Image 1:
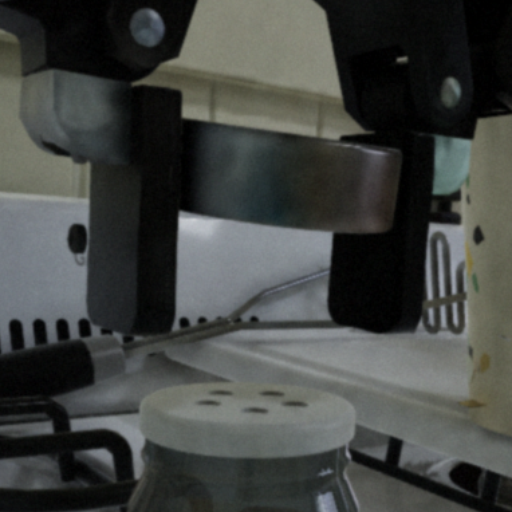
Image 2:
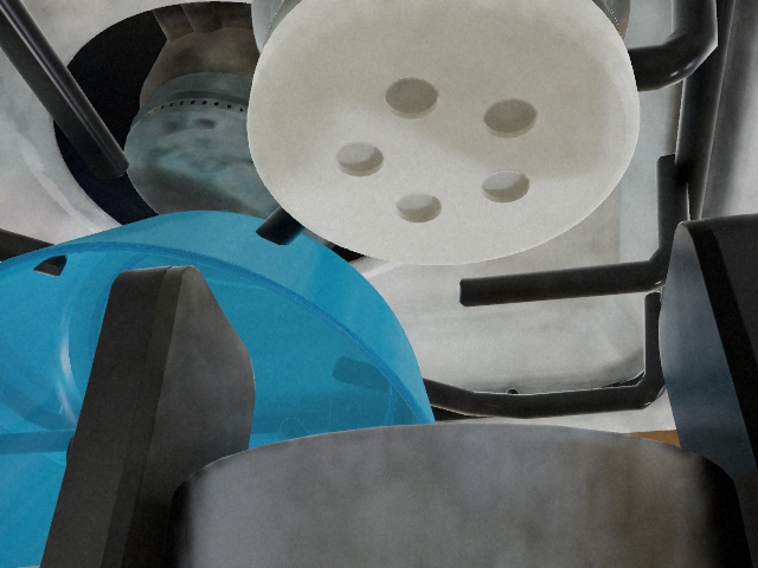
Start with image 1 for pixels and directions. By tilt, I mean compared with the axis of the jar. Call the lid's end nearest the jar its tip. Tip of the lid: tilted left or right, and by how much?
Left by 4°
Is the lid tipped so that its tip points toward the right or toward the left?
Its tip points toward the left.
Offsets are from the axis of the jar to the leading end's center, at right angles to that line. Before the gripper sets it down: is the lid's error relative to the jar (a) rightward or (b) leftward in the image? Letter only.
a
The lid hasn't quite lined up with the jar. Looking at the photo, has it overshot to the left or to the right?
It has overshot to the right.
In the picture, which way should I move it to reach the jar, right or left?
left
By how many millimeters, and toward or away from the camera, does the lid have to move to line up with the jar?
4 mm away from the camera.
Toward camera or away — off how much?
4 mm toward the camera.
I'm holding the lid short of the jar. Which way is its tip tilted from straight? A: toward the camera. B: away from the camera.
B
